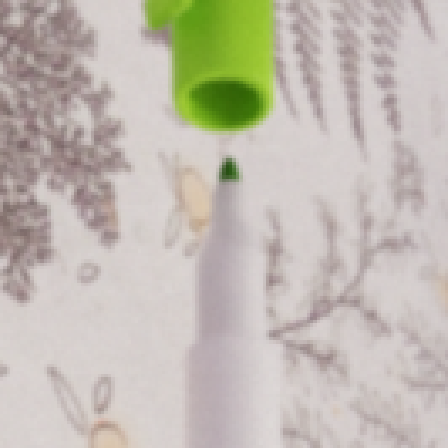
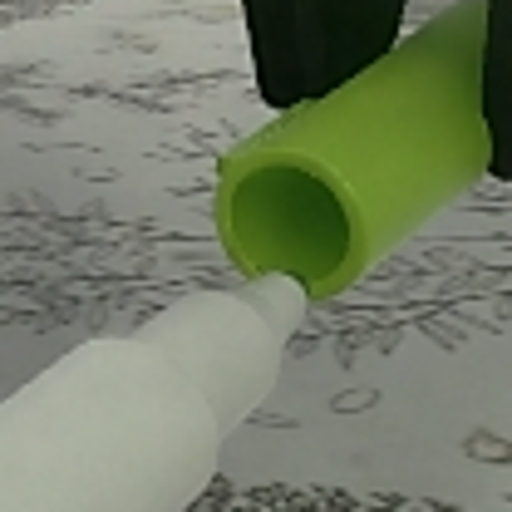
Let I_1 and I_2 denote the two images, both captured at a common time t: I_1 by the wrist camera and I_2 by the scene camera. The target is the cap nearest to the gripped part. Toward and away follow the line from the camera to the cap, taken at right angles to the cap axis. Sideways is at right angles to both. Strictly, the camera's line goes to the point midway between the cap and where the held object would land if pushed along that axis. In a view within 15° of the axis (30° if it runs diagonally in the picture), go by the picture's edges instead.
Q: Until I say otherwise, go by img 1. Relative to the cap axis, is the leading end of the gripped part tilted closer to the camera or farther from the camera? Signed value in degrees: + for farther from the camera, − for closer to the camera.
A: 0
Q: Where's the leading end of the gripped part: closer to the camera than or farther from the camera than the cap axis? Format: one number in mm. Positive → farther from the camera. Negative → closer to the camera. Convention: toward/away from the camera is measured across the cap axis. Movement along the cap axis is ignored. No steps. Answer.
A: 3.4
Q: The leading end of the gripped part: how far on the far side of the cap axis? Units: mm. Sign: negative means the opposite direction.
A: 3.4
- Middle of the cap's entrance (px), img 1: (223, 103)
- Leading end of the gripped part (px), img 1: (229, 158)
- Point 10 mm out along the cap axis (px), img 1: (224, 184)
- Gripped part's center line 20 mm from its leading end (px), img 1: (231, 324)
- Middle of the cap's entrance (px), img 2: (288, 224)
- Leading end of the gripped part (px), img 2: (302, 278)
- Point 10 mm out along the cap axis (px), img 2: (223, 274)
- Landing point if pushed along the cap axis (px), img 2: (332, 254)
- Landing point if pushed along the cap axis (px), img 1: (228, 121)
